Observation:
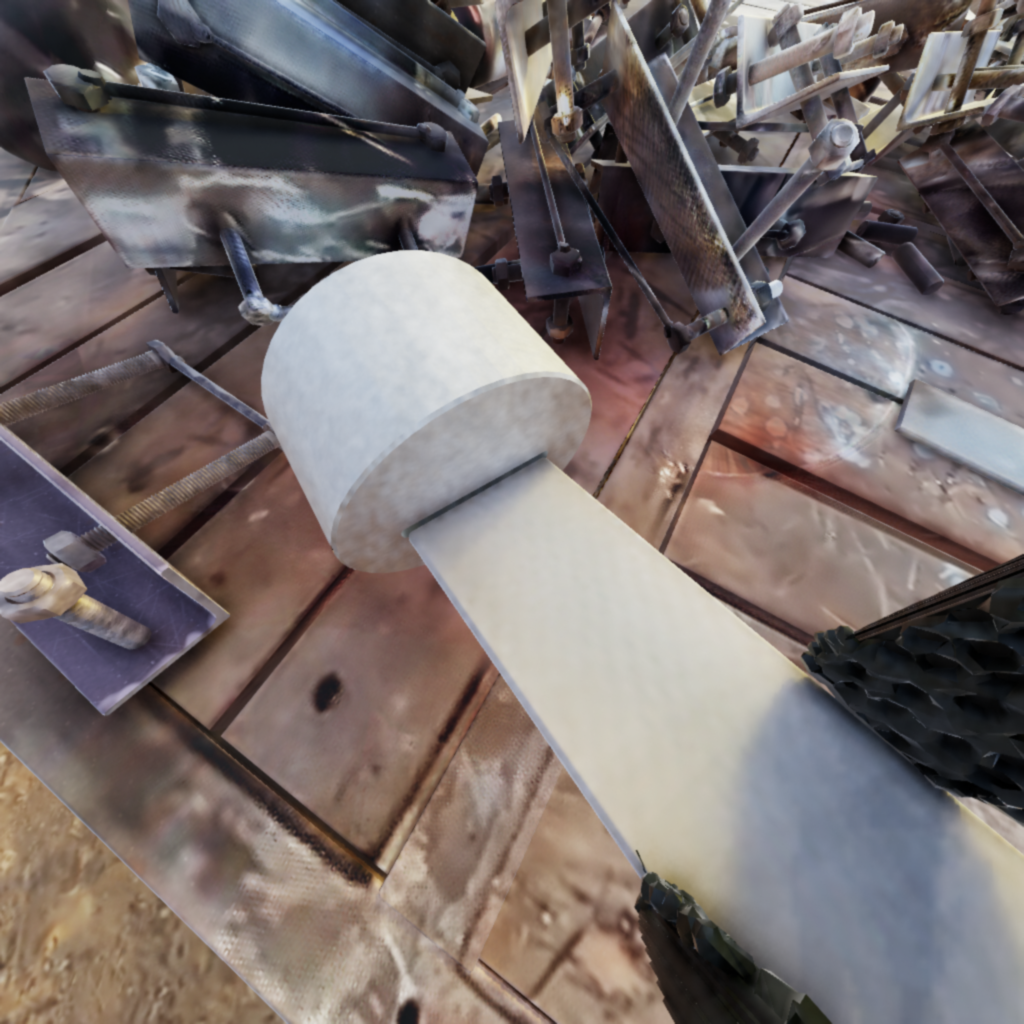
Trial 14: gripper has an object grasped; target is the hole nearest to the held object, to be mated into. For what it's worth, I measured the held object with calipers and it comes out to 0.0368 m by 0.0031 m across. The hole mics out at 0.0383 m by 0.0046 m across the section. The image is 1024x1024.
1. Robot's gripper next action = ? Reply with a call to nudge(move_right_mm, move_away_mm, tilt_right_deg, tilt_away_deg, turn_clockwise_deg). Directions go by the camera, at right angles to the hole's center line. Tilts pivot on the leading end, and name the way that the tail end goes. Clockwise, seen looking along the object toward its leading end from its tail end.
nudge(-0.1, 0.7, -7, 14, -5)
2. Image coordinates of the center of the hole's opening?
(479, 492)
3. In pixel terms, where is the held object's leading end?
(481, 495)
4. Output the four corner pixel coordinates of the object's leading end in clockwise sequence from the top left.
(406, 533), (544, 455), (544, 464), (410, 541)
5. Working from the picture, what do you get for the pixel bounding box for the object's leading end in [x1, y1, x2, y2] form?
[406, 455, 544, 541]
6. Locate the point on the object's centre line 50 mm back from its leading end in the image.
(665, 691)
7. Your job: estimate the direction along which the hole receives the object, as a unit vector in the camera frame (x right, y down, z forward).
[-0.55, -0.78, 0.30]
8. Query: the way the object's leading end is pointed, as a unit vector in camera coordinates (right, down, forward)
[-0.60, -0.62, 0.51]
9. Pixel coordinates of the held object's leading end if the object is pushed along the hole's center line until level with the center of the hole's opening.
(479, 491)
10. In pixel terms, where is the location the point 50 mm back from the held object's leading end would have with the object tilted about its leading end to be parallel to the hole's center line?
(627, 706)
